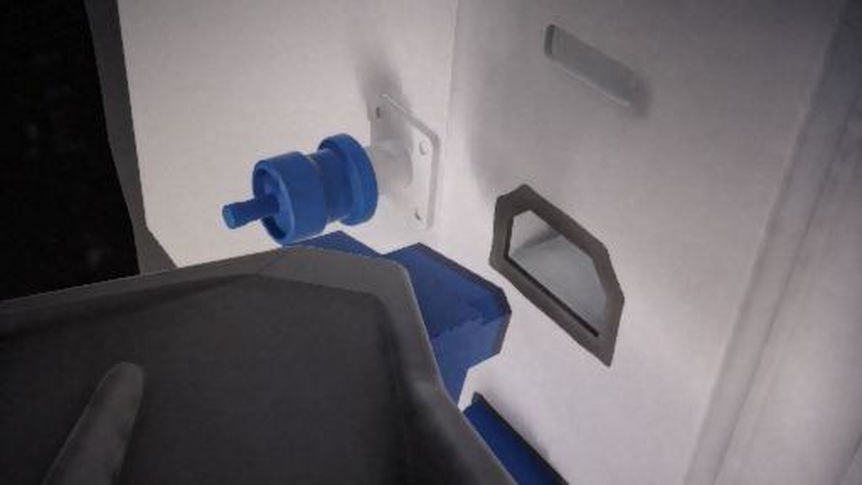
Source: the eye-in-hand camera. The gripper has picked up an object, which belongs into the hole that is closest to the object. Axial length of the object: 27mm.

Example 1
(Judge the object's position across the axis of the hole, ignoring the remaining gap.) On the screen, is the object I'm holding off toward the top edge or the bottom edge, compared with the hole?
top
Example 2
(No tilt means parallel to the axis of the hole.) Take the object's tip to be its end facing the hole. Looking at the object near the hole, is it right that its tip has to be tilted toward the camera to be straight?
Yes
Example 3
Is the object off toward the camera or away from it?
away
